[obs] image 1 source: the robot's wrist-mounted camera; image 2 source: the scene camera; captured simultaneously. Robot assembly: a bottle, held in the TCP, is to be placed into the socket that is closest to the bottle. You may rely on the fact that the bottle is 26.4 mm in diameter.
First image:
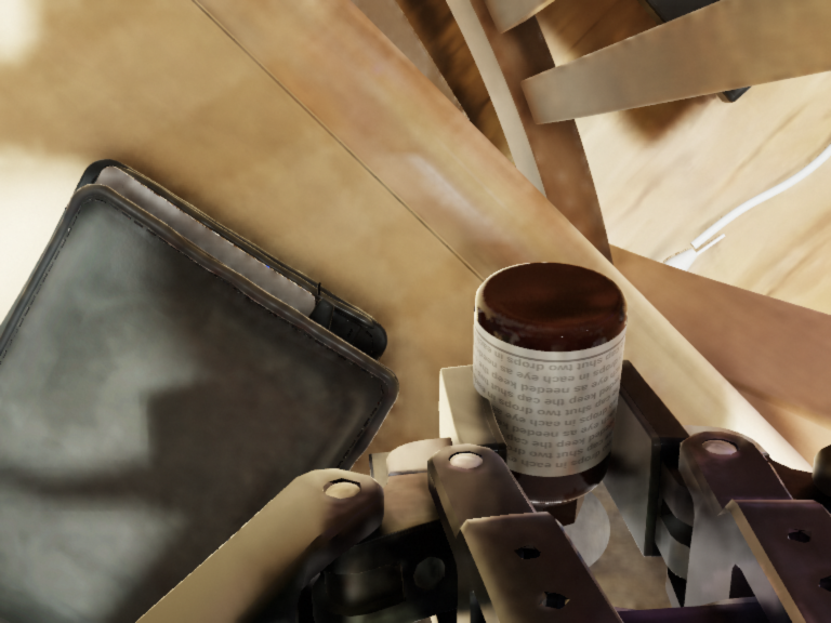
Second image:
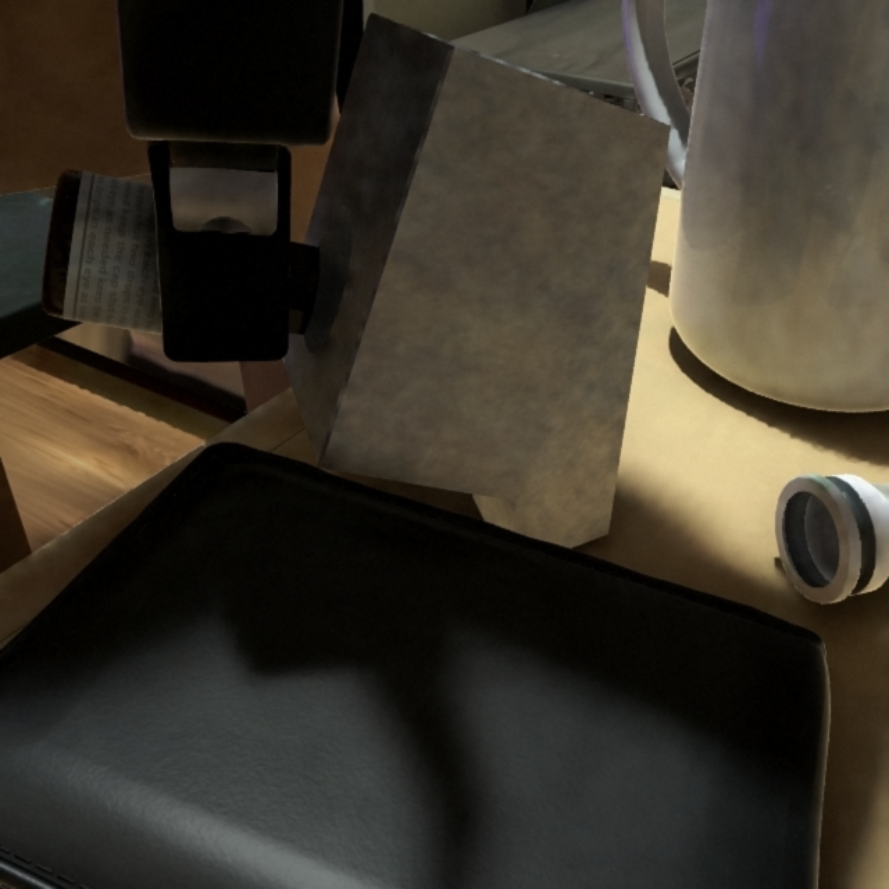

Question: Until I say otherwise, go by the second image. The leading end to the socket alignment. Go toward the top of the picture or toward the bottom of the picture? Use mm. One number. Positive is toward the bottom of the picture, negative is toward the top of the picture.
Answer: -2.7
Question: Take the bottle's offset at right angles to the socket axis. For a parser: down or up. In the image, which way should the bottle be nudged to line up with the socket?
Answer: up
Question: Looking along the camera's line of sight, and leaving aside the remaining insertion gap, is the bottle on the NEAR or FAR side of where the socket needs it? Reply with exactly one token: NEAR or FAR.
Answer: FAR
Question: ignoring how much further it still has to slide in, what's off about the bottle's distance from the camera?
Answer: it's too far
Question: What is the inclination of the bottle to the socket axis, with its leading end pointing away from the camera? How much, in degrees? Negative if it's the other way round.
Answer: -1
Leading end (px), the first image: (537, 499)
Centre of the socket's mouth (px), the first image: (535, 520)
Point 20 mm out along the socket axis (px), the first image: (541, 444)
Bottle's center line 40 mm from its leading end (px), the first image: (549, 327)
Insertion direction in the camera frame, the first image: [0.02, 0.84, 0.54]
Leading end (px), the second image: (309, 290)
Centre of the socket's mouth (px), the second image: (326, 279)
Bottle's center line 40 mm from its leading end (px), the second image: (92, 248)
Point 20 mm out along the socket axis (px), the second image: (223, 254)
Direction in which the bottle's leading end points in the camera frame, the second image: [0.93, 0.13, 0.35]
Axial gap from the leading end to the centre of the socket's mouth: 2.5 mm
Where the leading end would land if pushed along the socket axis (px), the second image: (321, 293)
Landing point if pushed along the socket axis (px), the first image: (536, 508)
